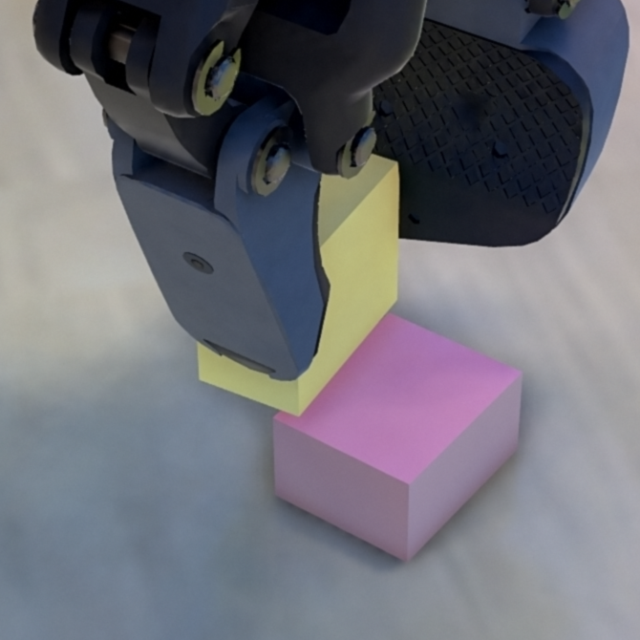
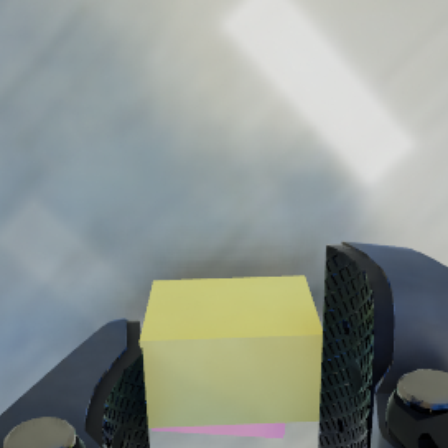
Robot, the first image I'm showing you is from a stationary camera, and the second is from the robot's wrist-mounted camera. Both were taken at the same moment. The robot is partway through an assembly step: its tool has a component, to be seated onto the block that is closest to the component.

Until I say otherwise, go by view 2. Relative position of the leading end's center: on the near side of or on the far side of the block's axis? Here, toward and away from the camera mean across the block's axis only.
near side
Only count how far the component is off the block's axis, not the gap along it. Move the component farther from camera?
Yes
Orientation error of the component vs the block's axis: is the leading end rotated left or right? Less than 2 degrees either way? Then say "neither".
neither
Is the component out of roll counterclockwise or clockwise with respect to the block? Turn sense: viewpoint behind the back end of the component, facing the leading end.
counterclockwise
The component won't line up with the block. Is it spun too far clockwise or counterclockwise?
It's spun 7° too far counterclockwise.
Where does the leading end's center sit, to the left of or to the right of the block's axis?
right
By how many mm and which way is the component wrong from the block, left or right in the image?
2.0 mm right
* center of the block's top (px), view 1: (398, 394)
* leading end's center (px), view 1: (300, 339)
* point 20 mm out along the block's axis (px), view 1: (400, 287)
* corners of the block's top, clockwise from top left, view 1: (271, 417), (389, 311), (523, 371), (409, 485)
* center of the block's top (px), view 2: (222, 388)
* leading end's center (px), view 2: (230, 316)
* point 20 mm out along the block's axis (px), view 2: (222, 444)
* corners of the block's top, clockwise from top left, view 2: (156, 333), (297, 343), (284, 438), (150, 431)
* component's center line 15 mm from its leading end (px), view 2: (231, 351)
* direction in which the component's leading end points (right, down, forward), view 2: [-0.03, -0.36, 0.93]
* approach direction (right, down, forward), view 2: [-0.04, -0.36, 0.93]
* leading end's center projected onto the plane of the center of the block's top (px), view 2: (230, 312)
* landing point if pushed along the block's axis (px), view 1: (300, 347)
